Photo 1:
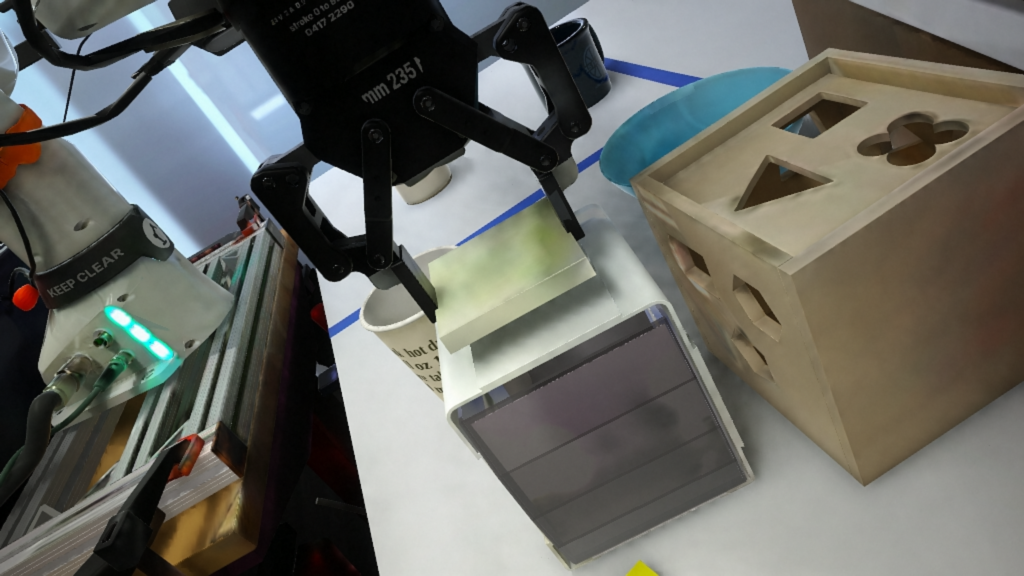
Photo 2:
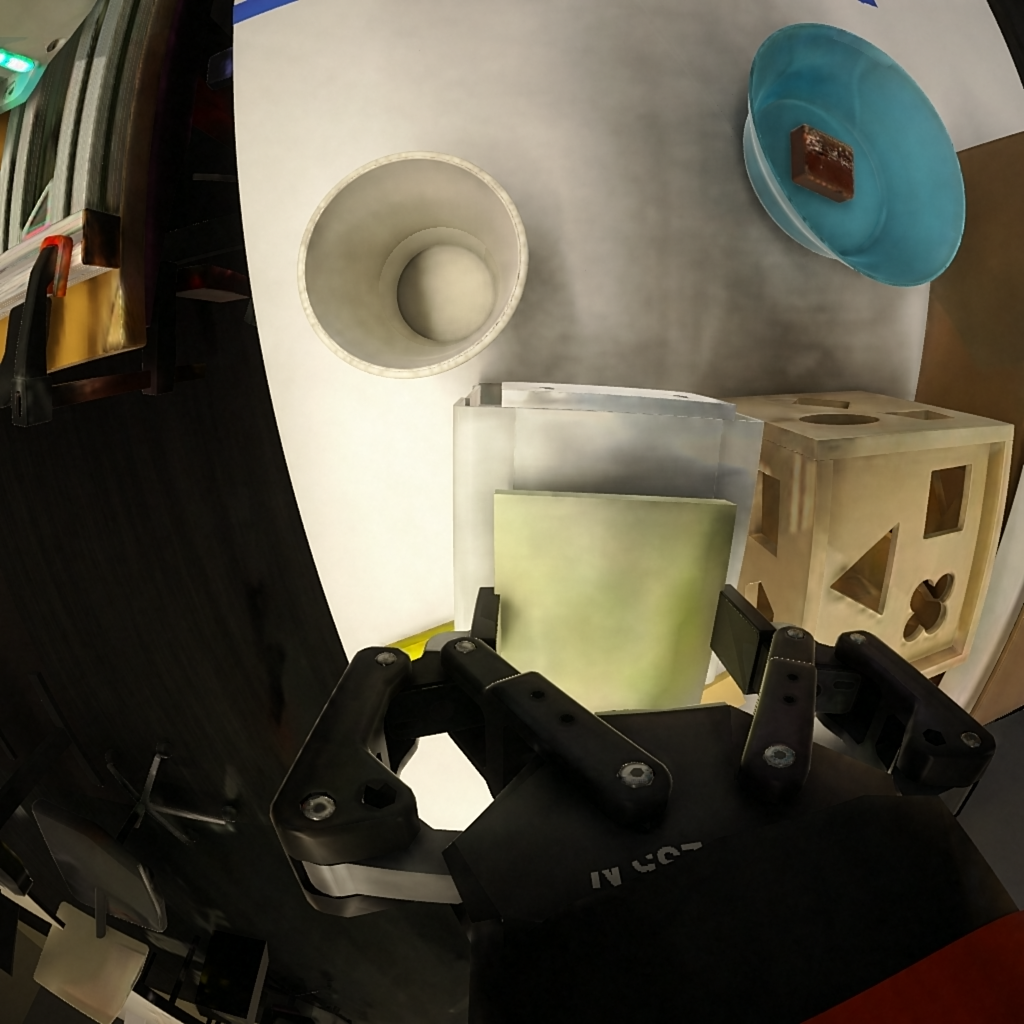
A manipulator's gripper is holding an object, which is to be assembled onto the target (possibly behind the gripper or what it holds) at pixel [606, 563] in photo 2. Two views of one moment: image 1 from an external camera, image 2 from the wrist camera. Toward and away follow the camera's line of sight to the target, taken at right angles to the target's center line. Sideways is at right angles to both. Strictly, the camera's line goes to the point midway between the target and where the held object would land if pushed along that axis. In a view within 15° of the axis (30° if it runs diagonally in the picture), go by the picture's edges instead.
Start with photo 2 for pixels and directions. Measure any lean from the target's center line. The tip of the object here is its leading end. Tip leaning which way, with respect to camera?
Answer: Away from the camera.
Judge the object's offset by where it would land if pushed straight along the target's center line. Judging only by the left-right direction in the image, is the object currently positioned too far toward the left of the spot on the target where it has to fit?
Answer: Yes
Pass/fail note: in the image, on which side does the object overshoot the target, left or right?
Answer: Left
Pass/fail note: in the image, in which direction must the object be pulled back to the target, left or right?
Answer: Right
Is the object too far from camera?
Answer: Yes
